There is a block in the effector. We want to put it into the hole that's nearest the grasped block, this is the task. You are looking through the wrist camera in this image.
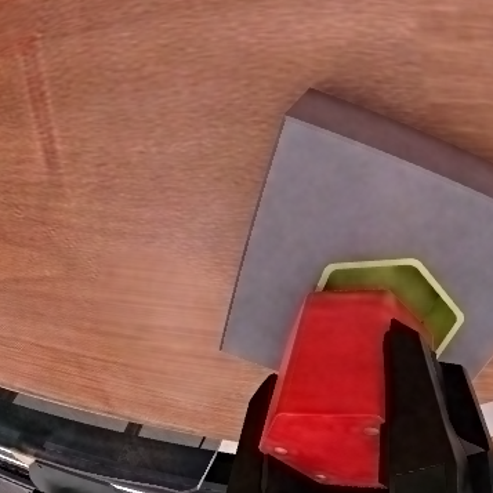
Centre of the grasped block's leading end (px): (359, 338)
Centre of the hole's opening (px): (381, 323)
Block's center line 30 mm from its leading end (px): (346, 425)
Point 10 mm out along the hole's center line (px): (379, 346)
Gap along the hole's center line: 4 mm
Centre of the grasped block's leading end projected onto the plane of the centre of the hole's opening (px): (360, 329)
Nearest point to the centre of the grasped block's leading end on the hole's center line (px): (380, 332)
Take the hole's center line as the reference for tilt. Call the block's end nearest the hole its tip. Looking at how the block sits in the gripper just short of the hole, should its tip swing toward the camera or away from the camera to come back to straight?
Its tip should swing 6° away from the camera.
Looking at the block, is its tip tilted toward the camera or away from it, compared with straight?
toward
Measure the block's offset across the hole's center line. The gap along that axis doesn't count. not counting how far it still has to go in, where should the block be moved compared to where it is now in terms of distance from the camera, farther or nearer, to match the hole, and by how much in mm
nearer, 3 mm
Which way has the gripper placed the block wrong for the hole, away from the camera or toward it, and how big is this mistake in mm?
Away from the camera, 3 mm.
